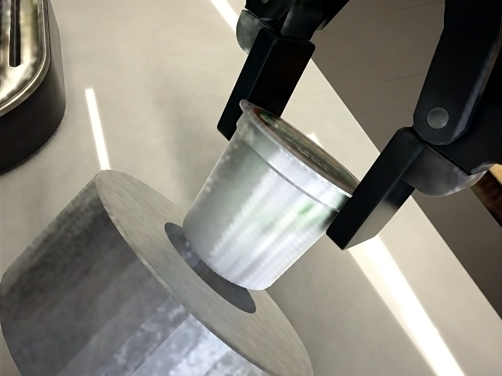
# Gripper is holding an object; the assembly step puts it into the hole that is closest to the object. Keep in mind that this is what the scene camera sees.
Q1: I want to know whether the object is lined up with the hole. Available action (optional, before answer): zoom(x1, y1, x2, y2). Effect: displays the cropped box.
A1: zoom(160, 126, 410, 376)
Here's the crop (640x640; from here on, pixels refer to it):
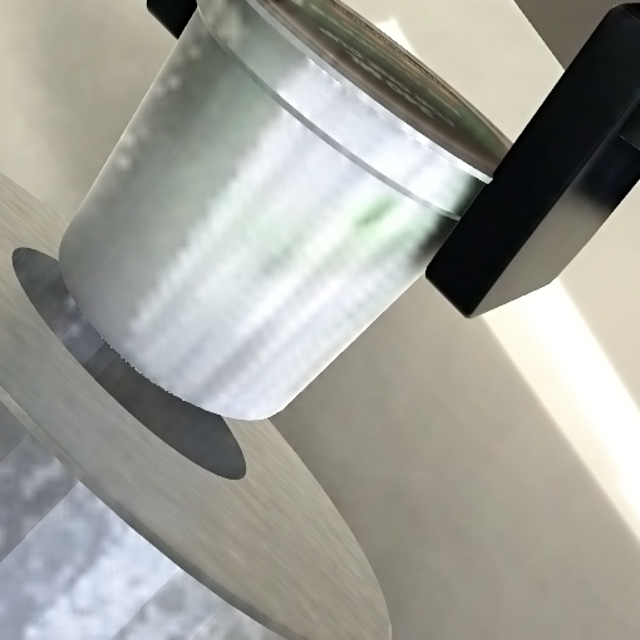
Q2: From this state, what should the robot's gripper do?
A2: Tilt the object's rear end 6° right and 15° farther from the camera, pivoting on its leading end. Then slide it straight in.
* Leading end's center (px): [168, 326]
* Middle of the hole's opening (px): [131, 358]
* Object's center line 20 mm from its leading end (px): [258, 211]
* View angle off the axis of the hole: 78°
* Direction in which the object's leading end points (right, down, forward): [-0.58, 0.76, 0.28]
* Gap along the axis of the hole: 6 mm
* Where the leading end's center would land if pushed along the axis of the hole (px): [135, 360]
